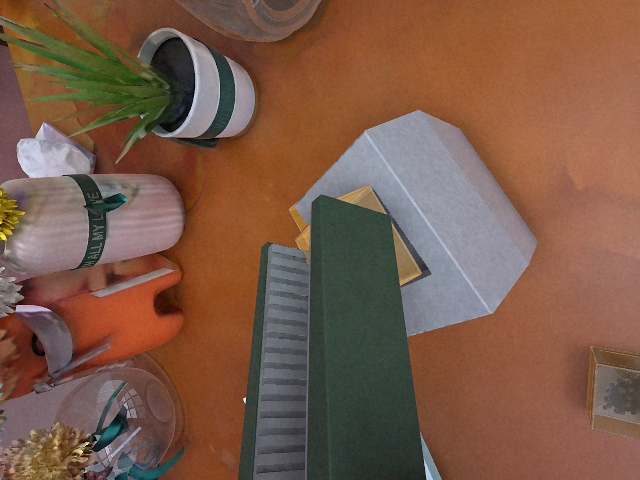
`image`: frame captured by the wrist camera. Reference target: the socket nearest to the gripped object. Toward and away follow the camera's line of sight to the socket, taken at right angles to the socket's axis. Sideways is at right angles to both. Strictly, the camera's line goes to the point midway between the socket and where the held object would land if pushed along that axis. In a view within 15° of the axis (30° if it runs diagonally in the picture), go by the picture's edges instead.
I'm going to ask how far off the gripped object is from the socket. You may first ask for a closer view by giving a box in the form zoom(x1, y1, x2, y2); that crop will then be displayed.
zoom(270, 130, 490, 350)
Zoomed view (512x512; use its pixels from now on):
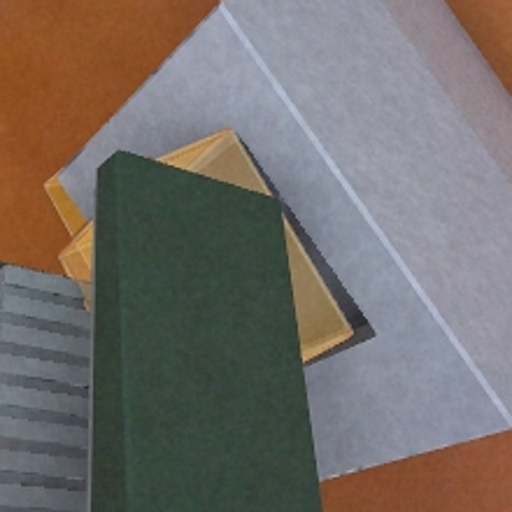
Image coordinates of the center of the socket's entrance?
(237, 274)
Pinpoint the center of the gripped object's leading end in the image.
(229, 273)
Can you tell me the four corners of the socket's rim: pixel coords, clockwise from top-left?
(122, 225), (235, 130), (378, 335), (238, 396)
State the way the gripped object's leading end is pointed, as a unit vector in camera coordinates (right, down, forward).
[0.75, -0.27, 0.60]
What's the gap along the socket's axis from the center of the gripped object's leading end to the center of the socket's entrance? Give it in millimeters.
3.5 mm
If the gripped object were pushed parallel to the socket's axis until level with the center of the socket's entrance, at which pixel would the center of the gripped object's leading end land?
(243, 263)
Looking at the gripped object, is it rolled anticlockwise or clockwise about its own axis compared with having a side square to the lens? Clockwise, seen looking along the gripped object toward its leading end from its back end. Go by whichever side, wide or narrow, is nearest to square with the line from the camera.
anticlockwise
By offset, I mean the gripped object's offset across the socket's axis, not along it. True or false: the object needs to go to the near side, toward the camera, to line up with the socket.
False
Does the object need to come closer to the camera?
No.
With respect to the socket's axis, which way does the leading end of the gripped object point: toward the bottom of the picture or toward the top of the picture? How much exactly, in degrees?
down, 9 deg
